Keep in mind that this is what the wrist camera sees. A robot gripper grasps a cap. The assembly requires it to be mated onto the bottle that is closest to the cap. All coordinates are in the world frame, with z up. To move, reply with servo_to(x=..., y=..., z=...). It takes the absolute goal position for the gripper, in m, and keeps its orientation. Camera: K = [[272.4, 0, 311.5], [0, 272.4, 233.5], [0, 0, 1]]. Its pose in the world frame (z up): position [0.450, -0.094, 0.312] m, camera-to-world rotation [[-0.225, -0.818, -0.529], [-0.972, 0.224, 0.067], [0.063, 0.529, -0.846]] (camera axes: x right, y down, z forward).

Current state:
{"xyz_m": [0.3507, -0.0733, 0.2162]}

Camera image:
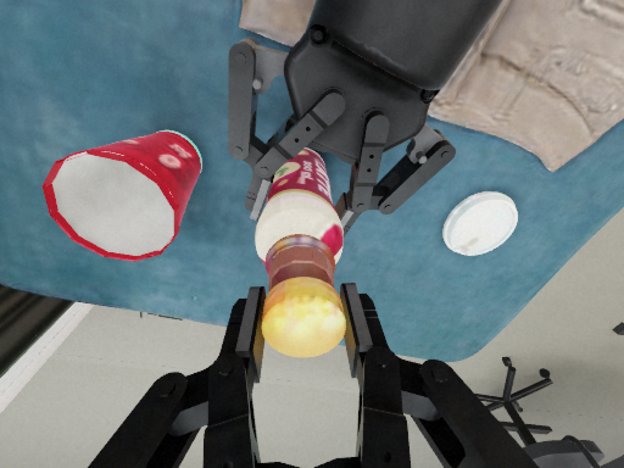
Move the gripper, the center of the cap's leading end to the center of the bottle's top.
servo_to(x=0.3599, y=-0.0752, z=0.2118)
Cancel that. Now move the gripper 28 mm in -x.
servo_to(x=0.3227, y=-0.0733, z=0.2162)
